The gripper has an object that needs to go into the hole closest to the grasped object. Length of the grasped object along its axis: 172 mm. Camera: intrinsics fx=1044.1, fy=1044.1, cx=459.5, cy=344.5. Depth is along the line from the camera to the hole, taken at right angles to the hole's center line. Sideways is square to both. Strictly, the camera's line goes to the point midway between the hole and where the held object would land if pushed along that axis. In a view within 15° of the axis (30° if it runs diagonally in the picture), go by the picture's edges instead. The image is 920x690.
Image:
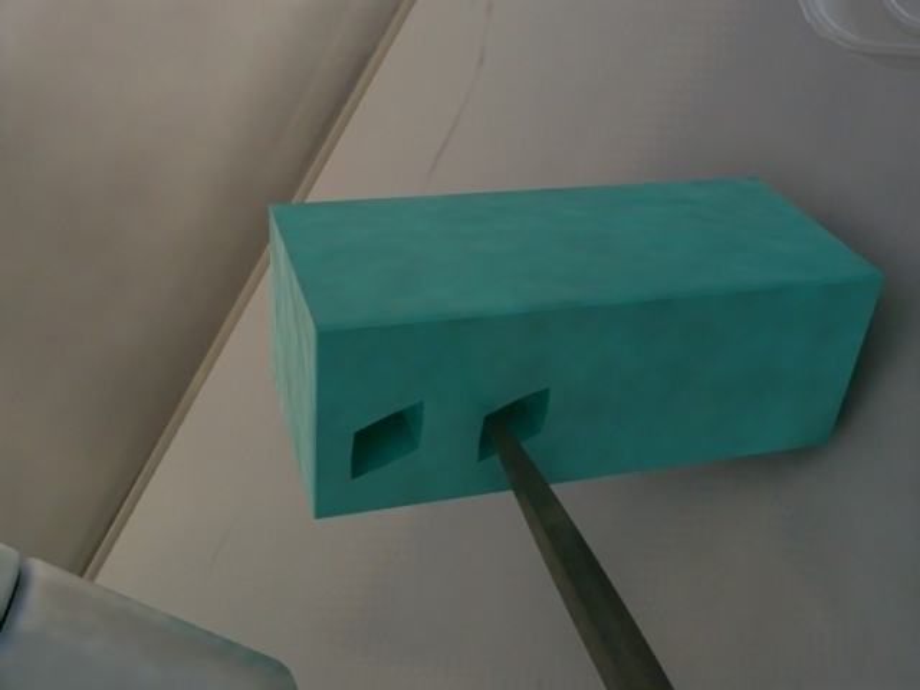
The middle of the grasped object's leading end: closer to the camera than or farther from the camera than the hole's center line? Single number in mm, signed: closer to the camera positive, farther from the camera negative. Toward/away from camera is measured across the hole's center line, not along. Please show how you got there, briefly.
Leading end at (492, 420), hole at (513, 424)
Gap along the axis ≈ 0.9 mm
Pushed straight in, it lands at (489, 416)
Its miss has a component of 19.0 px closer to the camera
Scale that way ≈ 5.65 px/mm
Offset = 19.0 / 5.65 = 3.4 mm
Answer: 3.4
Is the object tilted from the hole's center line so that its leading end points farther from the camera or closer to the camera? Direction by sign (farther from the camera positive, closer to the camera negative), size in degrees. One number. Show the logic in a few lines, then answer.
If it were straight, the object would be seen about 42° from end-on
It's seen about 47° from end-on
Its tail end leans 47 - 42 = 5° farther from the camera, so its leading end points closer to the camera
Answer: -5
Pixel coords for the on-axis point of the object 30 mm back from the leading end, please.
(589, 598)
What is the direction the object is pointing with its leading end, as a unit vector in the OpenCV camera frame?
[-0.33, -0.59, 0.74]
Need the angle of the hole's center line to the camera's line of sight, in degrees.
43°
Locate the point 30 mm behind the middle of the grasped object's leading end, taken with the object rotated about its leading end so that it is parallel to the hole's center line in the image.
(584, 585)
